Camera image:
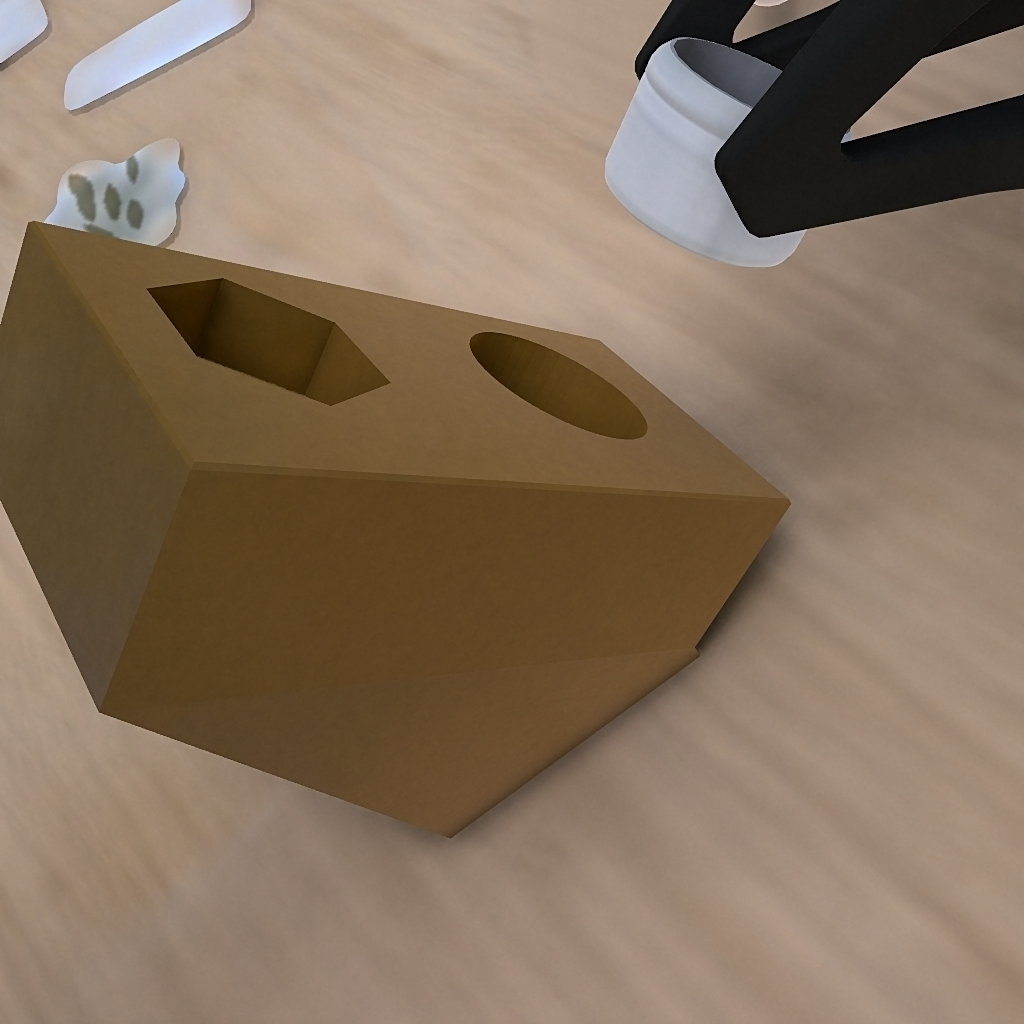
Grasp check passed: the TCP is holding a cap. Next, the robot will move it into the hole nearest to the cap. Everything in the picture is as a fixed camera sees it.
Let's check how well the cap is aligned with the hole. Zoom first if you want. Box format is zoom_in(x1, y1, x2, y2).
zoom_in(270, 70, 860, 660)
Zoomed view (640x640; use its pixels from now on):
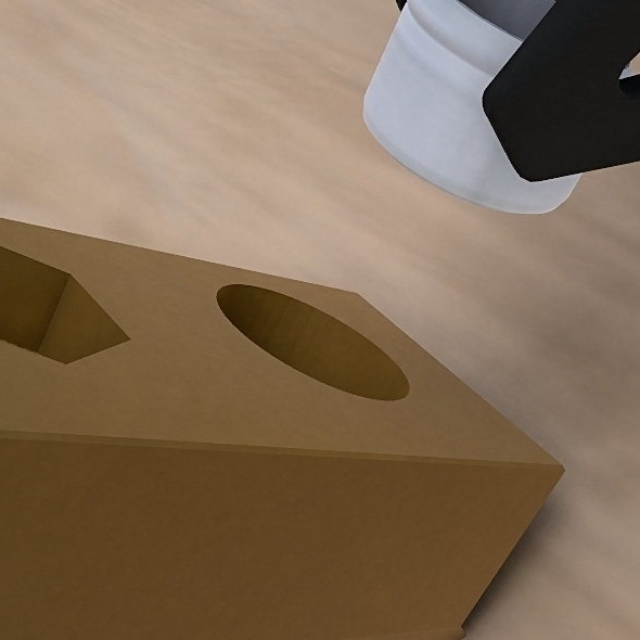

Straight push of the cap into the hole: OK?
Not yet. Swing the cap's back end 2° to the right and 13° further from the camera, pivoting on its leading end. Shift the cap 6.4 mm to the left and 5.3 mm further from the camera. Then slide it straight in.

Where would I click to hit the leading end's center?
[459, 158]

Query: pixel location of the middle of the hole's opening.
[314, 340]

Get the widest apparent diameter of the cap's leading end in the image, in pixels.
219 px

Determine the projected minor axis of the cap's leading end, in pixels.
76 px

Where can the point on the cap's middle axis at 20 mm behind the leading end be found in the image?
[526, 27]

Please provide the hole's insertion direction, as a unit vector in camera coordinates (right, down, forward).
[-0.43, 0.80, 0.41]

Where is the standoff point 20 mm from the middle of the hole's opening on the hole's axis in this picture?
[372, 230]

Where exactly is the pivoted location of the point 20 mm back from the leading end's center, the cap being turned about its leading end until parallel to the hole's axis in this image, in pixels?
[532, 26]

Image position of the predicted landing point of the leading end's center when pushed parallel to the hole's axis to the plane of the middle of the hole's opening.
[344, 367]

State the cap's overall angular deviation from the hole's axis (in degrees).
13°
